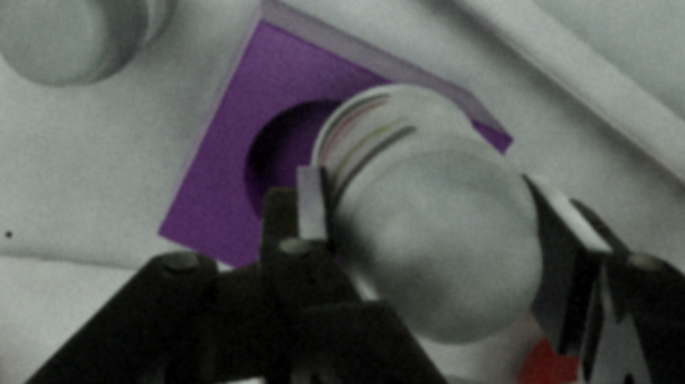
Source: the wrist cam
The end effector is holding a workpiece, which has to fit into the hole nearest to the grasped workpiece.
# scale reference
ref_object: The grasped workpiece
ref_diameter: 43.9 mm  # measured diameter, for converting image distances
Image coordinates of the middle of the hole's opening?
[324, 176]
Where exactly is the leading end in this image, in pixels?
[395, 166]
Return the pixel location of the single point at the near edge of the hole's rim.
[302, 103]
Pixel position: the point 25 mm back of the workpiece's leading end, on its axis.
[412, 195]
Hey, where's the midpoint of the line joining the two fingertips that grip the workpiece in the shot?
[411, 209]
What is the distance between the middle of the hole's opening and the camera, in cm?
20.9 cm
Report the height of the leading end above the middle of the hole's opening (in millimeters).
11.8
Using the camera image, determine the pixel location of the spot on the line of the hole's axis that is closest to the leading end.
[327, 193]
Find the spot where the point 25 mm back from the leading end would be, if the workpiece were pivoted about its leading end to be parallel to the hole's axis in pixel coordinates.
[411, 207]
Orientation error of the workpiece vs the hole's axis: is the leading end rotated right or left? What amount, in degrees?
2° left
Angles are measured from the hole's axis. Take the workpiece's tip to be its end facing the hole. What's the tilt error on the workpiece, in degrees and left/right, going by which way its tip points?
2° left
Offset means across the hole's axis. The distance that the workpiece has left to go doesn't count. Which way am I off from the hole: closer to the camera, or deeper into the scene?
Closer to the camera.
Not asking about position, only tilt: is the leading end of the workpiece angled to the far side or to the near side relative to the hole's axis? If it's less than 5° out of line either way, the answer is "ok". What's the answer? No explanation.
far side
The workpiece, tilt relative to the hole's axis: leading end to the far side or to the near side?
far side
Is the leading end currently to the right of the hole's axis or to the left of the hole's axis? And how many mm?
19.0 mm right
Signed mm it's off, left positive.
-19.0 mm
